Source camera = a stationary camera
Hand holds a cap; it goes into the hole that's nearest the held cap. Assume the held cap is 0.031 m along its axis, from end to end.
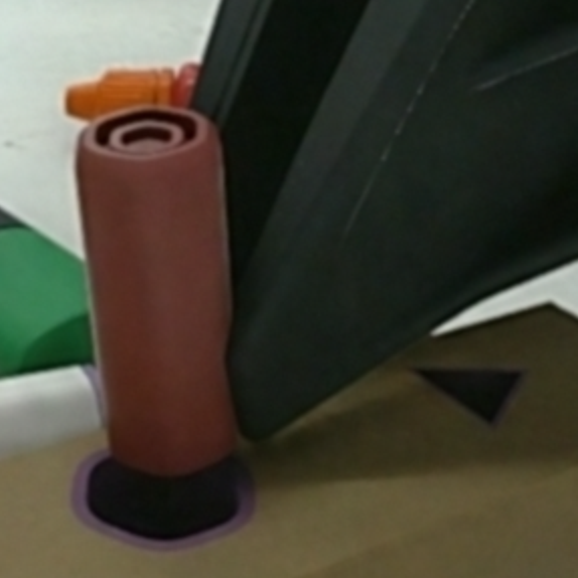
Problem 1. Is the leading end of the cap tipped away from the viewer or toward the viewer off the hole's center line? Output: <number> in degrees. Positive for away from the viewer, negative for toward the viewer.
+5.7
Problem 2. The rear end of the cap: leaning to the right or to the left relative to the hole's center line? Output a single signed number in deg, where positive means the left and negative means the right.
+5.5
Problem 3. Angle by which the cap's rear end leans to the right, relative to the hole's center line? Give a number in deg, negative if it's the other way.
-5.5
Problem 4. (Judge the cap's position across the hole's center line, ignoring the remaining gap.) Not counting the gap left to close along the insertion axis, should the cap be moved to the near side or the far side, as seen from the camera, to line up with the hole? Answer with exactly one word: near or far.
near
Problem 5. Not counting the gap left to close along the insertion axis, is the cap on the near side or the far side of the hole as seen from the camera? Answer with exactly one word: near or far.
far
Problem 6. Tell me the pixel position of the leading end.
(173, 434)
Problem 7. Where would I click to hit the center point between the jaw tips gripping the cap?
(192, 370)
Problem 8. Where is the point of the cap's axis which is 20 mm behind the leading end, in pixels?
(156, 249)
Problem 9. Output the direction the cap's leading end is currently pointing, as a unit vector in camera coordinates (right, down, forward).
[0.04, 0.80, 0.61]
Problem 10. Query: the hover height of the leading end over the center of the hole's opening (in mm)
1.2
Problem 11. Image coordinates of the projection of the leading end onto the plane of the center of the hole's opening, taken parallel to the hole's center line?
(172, 444)
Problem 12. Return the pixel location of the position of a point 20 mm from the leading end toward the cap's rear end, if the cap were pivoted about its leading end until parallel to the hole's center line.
(179, 239)
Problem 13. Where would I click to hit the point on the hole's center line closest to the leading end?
(164, 478)
